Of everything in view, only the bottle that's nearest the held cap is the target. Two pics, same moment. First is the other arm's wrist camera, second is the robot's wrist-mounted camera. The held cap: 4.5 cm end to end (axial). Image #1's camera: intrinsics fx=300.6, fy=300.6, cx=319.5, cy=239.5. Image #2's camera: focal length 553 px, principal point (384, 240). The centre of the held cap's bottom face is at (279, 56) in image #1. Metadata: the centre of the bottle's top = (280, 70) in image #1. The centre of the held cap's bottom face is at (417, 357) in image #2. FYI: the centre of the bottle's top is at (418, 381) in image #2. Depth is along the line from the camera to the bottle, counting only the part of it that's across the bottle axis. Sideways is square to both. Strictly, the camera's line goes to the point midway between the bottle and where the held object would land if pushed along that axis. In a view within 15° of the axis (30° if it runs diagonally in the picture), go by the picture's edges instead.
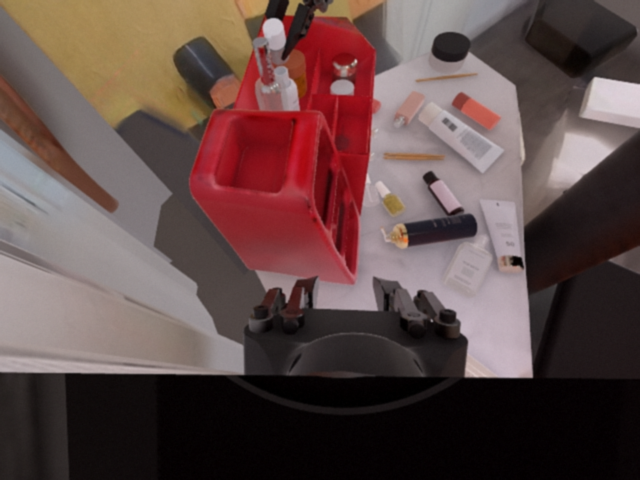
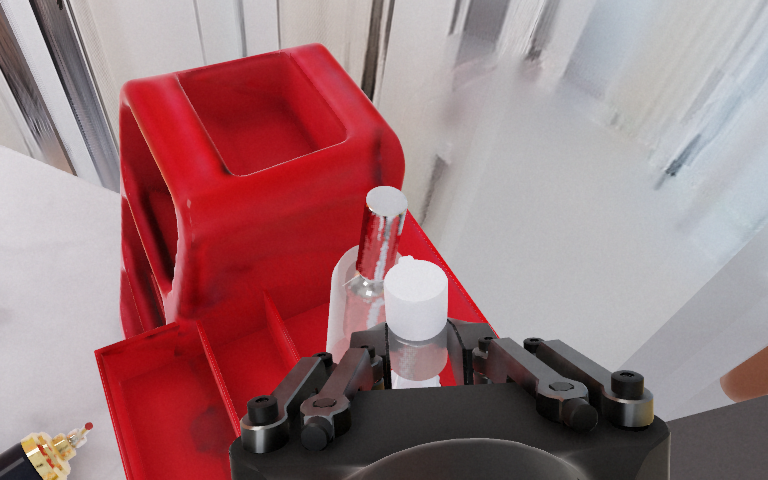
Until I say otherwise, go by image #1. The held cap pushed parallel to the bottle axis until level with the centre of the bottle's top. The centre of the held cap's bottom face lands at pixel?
(282, 72)
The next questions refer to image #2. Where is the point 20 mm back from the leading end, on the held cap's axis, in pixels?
(416, 325)
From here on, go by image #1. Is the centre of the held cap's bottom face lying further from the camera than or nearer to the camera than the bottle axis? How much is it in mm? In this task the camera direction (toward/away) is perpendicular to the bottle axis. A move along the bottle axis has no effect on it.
3 mm nearer
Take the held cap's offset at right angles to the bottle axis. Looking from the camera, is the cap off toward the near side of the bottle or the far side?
Near side
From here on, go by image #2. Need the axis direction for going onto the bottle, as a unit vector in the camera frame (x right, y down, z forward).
[-0.12, 0.62, 0.78]
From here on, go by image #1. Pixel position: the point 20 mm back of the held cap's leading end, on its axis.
(276, 44)
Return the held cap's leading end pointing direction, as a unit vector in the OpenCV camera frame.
[0.04, 0.16, 0.99]
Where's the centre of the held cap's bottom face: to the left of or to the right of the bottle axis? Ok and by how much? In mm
2 mm right
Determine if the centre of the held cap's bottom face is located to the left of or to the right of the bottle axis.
right
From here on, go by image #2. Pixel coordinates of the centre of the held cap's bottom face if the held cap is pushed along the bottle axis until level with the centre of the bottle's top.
(409, 379)
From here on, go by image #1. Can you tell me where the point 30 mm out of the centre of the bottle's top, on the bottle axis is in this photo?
(276, 48)
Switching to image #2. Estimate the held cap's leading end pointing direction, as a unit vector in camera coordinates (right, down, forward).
[0.05, 0.78, 0.62]
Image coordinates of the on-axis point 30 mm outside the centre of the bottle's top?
(430, 350)
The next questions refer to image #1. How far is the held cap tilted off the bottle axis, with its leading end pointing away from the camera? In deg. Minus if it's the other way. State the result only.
16
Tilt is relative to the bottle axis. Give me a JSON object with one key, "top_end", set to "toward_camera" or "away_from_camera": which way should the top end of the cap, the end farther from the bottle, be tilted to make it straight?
{"top_end": "away_from_camera"}
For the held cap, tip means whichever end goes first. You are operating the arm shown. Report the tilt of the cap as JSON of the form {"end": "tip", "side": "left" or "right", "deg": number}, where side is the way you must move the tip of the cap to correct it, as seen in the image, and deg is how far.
{"end": "tip", "side": "left", "deg": 3}
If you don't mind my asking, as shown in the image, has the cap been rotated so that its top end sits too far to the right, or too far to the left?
Its top end sits 3° too far to the left.
